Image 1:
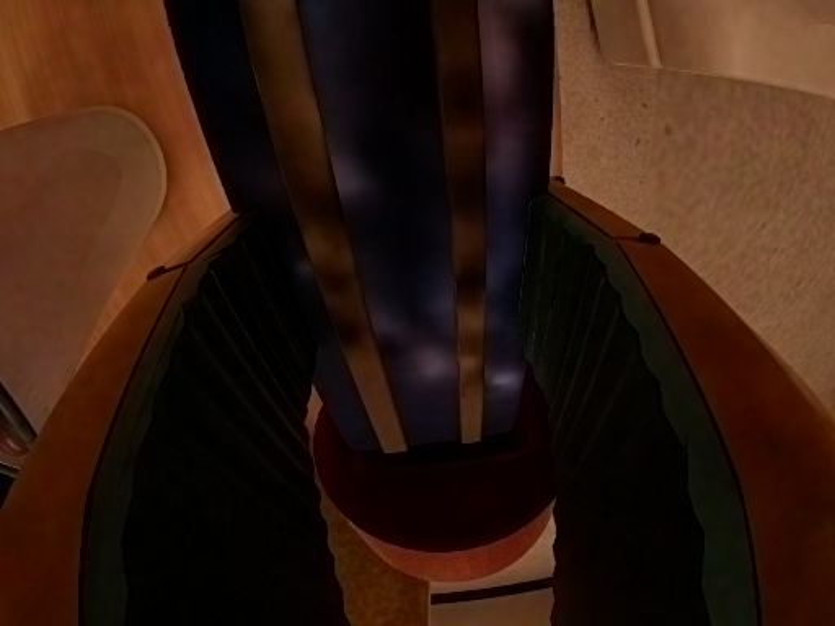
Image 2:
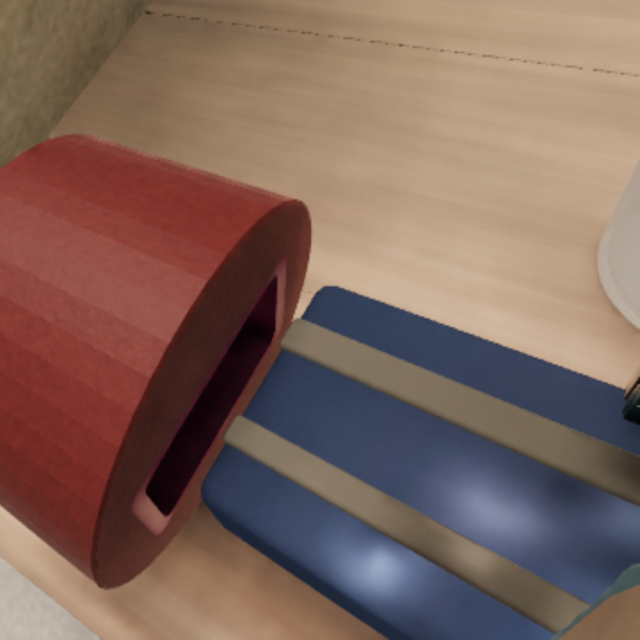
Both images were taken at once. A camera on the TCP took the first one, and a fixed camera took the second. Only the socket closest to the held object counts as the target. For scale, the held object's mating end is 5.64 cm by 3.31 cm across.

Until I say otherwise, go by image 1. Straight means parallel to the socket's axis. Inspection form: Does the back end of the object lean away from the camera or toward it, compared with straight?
The back end leans 4° toward the camera.
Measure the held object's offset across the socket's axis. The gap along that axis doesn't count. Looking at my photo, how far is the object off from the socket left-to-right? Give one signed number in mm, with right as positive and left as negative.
-4 mm
